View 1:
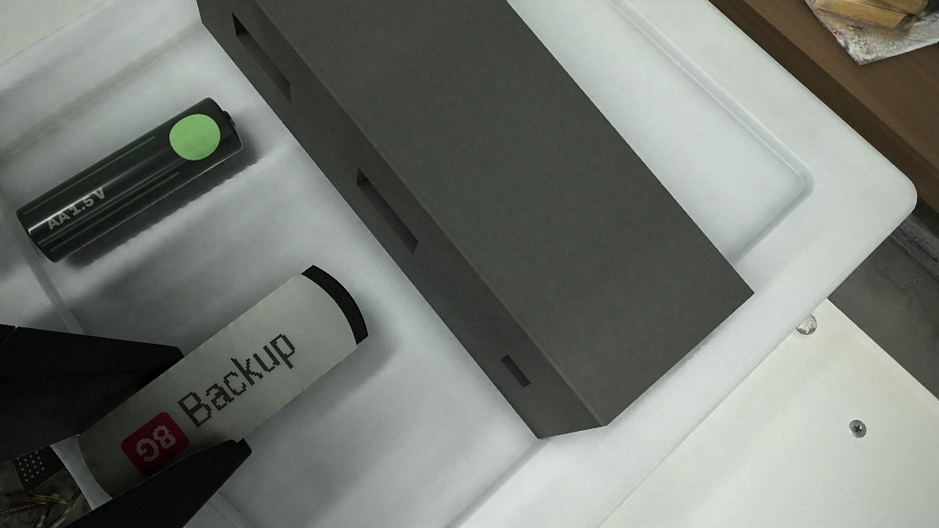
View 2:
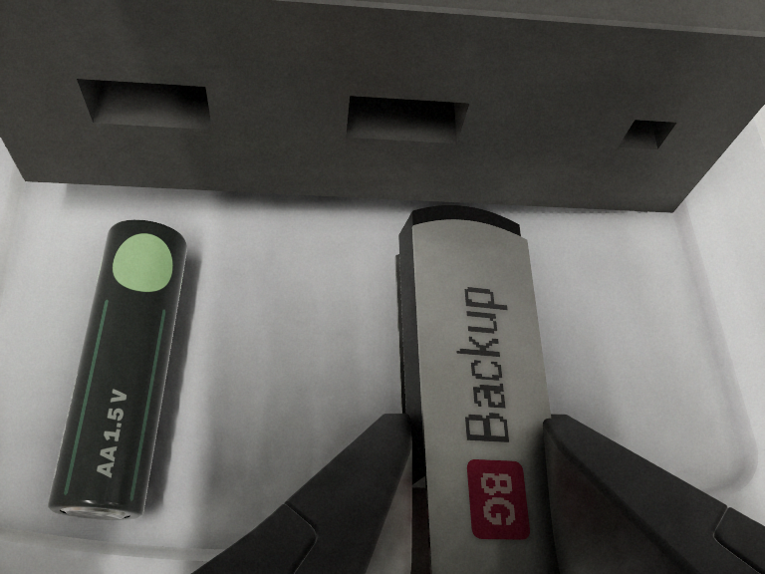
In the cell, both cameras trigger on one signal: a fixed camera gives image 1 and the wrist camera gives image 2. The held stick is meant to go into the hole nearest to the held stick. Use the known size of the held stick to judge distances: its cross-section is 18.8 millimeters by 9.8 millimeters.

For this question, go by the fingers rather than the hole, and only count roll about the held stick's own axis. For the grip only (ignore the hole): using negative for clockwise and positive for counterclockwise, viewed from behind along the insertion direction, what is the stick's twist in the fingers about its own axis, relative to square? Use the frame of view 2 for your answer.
-17°
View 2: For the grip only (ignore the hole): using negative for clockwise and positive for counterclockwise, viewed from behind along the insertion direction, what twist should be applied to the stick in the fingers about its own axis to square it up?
17°
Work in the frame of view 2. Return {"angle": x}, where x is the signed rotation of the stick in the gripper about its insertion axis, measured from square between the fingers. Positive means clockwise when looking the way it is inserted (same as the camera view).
{"angle": 17}
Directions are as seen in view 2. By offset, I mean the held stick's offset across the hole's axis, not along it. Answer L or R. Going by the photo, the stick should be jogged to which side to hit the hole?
L
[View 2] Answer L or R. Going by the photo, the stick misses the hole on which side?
R
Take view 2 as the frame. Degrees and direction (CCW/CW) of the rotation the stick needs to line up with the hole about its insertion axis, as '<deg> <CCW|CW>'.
10 CCW
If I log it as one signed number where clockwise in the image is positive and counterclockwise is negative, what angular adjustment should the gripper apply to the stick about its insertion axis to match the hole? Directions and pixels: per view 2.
-10°
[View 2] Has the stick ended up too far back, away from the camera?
Yes
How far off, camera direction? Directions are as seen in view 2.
5 mm too far from the camera.
